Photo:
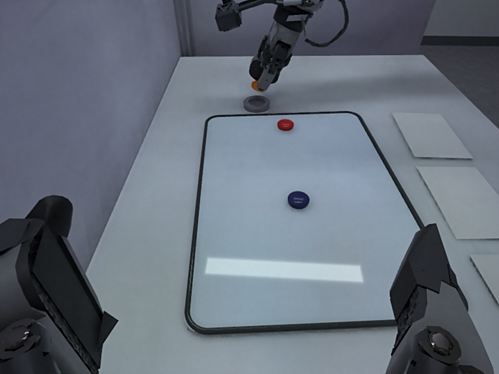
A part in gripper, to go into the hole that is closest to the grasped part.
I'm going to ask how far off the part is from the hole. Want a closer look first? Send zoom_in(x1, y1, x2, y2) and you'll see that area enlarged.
zoom_in(200, 40, 300, 140)
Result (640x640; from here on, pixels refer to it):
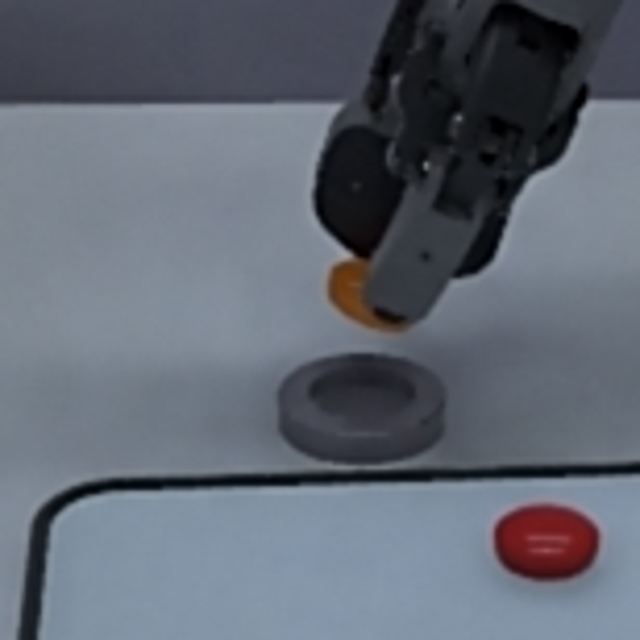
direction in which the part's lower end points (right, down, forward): [-0.33, 0.70, 0.63]
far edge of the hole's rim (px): (362, 366)
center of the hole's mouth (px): (362, 392)

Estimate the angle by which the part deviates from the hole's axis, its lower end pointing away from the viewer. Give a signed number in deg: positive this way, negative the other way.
-1

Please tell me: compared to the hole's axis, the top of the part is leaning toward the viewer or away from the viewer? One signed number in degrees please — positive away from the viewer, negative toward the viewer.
1
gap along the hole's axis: 28 mm
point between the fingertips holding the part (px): (377, 304)
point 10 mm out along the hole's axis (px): (362, 362)
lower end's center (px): (370, 307)

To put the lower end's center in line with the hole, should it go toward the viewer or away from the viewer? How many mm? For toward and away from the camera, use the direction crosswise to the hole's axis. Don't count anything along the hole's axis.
Can't tell exactly from this view: somewhere between 5 mm toward and 7 mm away. I'd look again from closer, or from another side.
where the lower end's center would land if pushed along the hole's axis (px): (369, 392)

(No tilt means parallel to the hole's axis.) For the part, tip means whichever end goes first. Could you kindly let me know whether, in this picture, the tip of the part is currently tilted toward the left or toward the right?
The tip is tilted toward the left.
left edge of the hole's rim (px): (308, 391)
